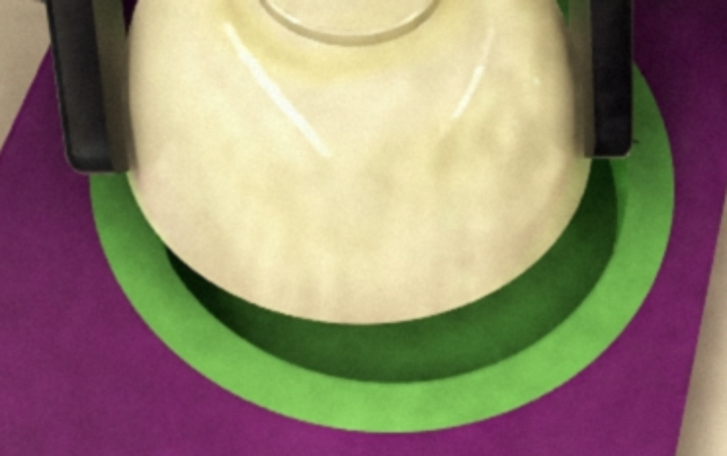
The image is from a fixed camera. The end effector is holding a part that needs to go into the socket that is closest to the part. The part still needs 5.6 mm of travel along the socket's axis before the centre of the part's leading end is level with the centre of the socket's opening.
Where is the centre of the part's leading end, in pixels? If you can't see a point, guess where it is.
[364, 125]

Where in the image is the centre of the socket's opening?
[393, 161]

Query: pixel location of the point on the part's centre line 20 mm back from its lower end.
[356, 48]

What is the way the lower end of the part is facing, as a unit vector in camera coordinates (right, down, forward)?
[-0.13, 0.42, 0.90]

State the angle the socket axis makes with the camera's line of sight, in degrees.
30.1°

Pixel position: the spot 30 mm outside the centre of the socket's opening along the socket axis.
[389, 64]

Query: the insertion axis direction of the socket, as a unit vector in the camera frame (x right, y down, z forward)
[-0.15, 0.32, 0.93]

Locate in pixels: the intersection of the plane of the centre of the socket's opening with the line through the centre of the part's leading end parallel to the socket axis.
[365, 142]

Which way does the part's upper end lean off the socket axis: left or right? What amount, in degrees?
Left, 0.4°

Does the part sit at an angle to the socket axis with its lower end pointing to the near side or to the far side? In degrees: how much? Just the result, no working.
Near side, 6.0°

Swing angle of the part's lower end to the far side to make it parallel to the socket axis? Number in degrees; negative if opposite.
6.0

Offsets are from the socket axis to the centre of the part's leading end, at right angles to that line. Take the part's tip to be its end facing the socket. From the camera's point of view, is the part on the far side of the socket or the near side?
The far side

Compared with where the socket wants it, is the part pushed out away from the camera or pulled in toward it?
Pushed out

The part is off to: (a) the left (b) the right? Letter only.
a

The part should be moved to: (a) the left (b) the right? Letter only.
b
